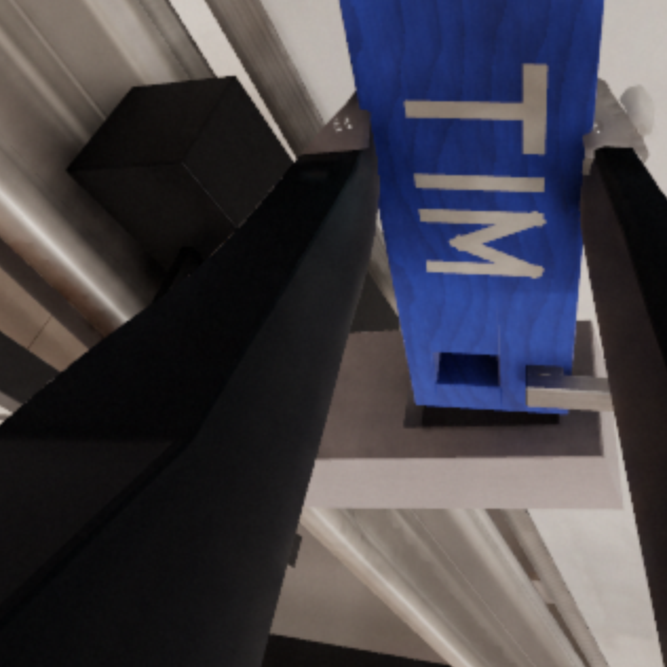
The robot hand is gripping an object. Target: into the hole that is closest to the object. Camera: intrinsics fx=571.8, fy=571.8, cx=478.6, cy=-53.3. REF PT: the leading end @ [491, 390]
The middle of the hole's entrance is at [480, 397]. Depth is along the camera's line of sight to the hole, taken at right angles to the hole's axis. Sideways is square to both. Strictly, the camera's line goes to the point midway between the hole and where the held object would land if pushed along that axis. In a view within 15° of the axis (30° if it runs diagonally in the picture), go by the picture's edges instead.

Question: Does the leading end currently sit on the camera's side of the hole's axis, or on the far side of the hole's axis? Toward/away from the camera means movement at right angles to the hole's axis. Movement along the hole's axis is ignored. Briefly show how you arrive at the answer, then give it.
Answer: Leading end at [491, 390], hole at [480, 397]
Gap along the axis ≈ 9.3 mm
Pushed straight in, it lands at [500, 406]
Its miss has a component of 20.4 px towards the camera
Scale that way ≈ 4.35 px/mm
Offset = 20.4 / 4.35 = 4.7 mm
=> Camera's side
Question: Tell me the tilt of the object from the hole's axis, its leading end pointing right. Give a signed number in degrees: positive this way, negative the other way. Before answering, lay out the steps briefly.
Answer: Leading end at [491, 390]
50 mm back along its center line: [485, 266]
If it were straight, that would be at [430, 280]
The difference has a component of 54.3 px right
At about 5.39 px/mm, that's 54.3 / 5.39 = 10.1 mm
Its back end leans asin(10.1 / 50) = 12° that way, so its leading end points left
=> -12
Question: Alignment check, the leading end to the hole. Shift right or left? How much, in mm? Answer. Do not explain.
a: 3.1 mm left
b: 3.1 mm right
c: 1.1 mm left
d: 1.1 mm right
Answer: a
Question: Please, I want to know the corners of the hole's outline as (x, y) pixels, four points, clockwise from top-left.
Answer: [410, 374], [556, 368], [559, 424], [403, 427]
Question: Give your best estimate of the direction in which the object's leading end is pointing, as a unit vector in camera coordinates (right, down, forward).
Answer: [0.04, 0.87, 0.49]
